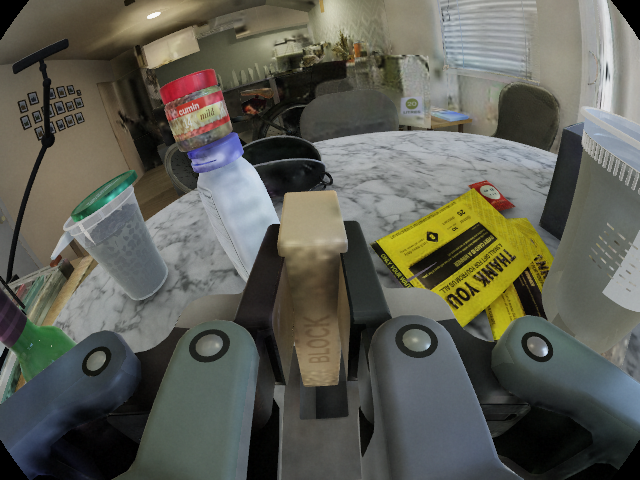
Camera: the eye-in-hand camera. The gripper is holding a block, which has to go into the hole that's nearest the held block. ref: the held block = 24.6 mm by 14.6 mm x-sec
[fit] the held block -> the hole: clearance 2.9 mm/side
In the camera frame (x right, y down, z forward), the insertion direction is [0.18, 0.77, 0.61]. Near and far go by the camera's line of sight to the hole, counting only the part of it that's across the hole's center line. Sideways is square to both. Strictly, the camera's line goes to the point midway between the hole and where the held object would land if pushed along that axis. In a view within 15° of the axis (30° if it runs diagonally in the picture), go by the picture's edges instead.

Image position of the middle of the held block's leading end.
(319, 361)
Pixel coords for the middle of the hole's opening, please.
(322, 386)
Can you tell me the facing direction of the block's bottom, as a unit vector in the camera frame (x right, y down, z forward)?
[0.03, 0.81, 0.59]
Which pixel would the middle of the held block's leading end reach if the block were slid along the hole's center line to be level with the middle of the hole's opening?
(321, 364)
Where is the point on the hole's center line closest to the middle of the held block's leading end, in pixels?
(321, 383)
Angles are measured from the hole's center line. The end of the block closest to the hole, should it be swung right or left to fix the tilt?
It should be swung right.
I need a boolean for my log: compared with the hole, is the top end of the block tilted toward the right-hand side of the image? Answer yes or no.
yes
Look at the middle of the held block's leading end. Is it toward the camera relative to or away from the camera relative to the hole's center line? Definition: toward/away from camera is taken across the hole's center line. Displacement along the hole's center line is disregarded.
away
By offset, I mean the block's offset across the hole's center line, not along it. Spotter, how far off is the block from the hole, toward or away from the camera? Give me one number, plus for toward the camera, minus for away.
-10 mm
